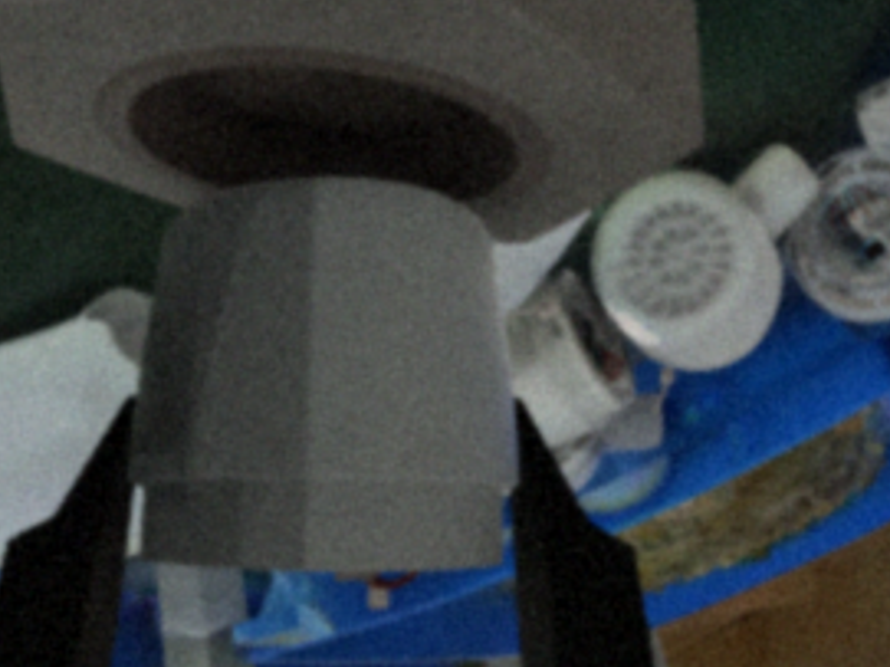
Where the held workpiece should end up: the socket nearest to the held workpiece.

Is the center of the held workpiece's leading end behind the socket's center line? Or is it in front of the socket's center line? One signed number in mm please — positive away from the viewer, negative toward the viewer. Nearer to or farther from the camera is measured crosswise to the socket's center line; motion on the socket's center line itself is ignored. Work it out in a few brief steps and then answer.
Leading end at (327, 230), socket at (320, 151)
Gap along the axis ≈ 5.6 mm
Pushed straight in, it lands at (331, 198)
Its miss has a component of 45.0 px away from the viewer
Scale that way ≈ 2.02 px/mm
Offset = 45.0 / 2.02 = 22.3 mm
Final answer: 22.3

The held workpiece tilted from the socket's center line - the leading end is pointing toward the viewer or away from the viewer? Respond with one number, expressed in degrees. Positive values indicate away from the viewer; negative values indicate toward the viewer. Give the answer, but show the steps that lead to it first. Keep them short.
If it were straight, the held workpiece would be seen about 75° from end-on
It's seen about 70° from end-on
Its rear end leans 75 - 70 = 5° toward the viewer, so its leading end points away from the viewer
Final answer: 5

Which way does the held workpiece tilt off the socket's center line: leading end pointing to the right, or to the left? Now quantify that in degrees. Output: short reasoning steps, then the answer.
Leading end at (327, 230)
50 mm back along its center line: (321, 533)
If it were straight, that would be at (285, 530)
The difference has a component of 35.7 px to the right
At about 6.48 px/mm, that's 35.7 / 6.48 = 5.5 mm
Its rear end leans asin(5.5 / 50) = 6° that way, so its leading end points to the left
Final answer: Left, 6°

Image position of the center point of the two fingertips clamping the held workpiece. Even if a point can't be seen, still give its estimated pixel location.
(324, 404)

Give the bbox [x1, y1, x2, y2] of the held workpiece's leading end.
[174, 170, 480, 274]

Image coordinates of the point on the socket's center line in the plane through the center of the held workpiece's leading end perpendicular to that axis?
(316, 188)
